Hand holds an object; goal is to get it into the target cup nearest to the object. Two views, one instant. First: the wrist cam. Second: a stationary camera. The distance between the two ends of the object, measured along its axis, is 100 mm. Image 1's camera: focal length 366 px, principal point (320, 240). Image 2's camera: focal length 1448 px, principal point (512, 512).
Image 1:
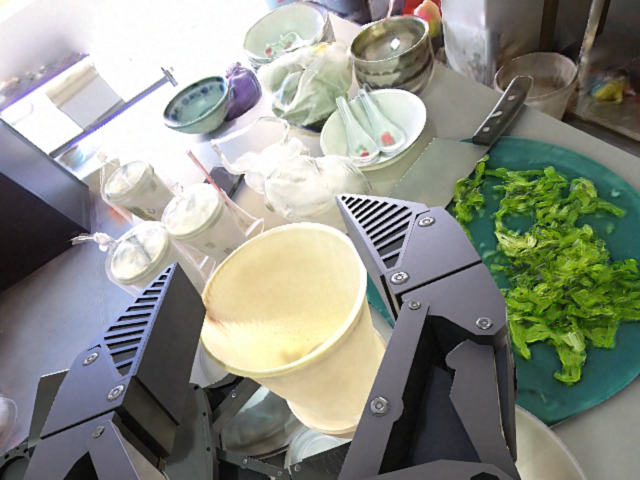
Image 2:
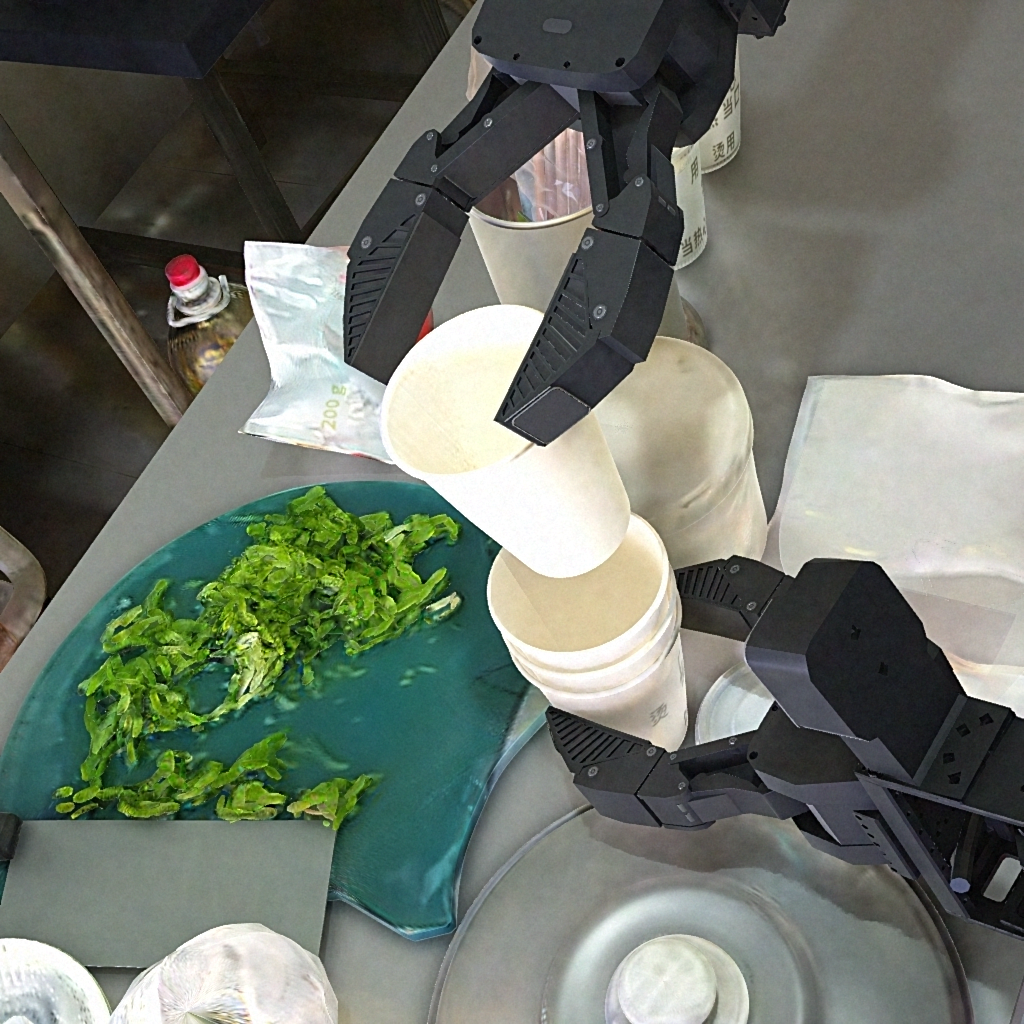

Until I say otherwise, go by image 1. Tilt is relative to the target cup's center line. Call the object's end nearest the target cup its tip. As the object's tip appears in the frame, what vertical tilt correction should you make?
Tip tilted up
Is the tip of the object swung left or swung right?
It's swung left.
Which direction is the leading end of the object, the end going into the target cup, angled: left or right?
left
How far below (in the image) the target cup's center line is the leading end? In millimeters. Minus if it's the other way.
10.7
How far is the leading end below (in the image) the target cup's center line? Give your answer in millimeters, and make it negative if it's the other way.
10.7
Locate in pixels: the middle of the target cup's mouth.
(334, 369)
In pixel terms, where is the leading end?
(339, 377)
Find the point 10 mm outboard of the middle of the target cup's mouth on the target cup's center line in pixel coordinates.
(329, 365)
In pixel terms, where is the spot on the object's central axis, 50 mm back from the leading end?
(313, 339)
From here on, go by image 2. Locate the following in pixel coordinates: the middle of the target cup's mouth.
(576, 576)
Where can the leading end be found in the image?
(573, 524)
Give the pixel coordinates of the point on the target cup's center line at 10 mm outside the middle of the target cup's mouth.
(570, 563)
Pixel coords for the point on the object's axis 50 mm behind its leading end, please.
(526, 460)
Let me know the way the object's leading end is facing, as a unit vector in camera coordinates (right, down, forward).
[0.41, 0.51, 0.76]
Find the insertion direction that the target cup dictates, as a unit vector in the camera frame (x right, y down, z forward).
[0.27, 0.59, 0.76]
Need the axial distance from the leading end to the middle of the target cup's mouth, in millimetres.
18.8 mm
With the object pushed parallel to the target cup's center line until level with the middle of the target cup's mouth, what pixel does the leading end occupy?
(583, 549)
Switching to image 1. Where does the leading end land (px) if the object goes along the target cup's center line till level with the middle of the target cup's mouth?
(347, 384)
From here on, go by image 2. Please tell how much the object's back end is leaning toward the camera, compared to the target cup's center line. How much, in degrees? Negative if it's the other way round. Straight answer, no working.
0.7
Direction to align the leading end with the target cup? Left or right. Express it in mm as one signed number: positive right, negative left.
-7.5
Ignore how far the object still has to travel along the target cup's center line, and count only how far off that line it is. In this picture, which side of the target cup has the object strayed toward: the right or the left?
It has strayed toward the right.
